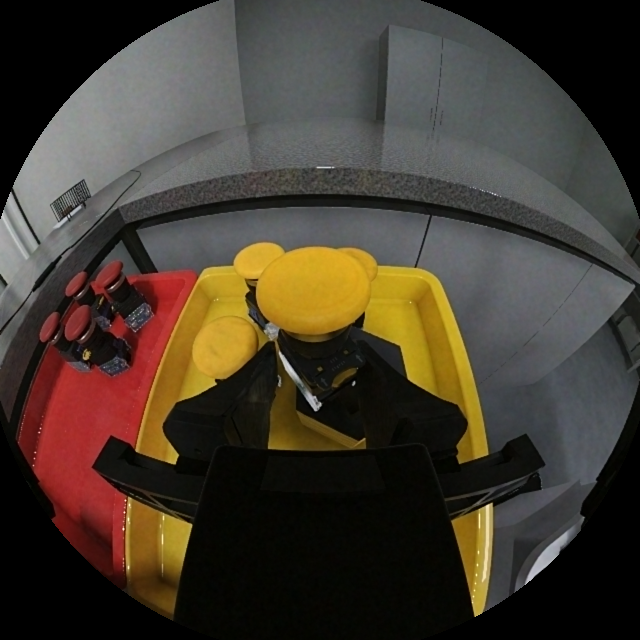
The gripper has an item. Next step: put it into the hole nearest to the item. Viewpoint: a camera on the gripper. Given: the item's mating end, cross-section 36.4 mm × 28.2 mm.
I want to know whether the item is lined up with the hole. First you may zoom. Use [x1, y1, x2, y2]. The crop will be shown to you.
[160, 250, 430, 520]
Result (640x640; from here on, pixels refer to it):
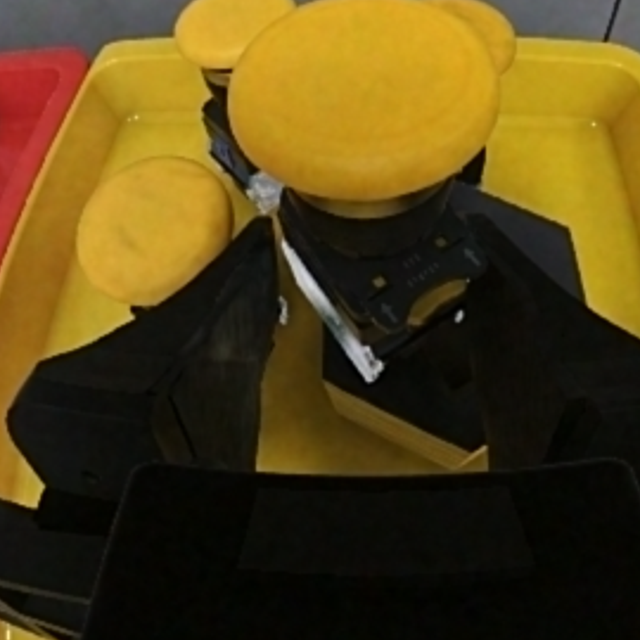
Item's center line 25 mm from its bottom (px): (375, 249)
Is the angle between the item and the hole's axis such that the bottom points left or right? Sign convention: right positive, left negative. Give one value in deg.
+1
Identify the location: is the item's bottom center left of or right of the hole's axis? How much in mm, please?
19 mm left
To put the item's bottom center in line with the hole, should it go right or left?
Right
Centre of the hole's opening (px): (458, 298)
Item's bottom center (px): (379, 300)
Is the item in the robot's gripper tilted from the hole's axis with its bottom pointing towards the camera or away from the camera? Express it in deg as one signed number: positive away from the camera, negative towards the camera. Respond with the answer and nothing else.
0
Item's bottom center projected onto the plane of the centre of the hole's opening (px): (380, 306)
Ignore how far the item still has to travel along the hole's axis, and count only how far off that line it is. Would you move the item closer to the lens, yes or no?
No
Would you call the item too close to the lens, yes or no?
Yes
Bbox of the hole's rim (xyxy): [366, 216, 551, 393]
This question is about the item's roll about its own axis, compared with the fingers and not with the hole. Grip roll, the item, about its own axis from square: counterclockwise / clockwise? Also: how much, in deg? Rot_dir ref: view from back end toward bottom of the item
34 degrees counterclockwise
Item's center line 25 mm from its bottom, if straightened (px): (377, 250)
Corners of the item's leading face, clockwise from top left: (296, 281), (388, 226), (466, 316), (369, 383)
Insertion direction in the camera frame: [0.02, 0.61, 0.79]
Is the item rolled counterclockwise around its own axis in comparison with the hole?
Yes
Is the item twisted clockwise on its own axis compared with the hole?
No
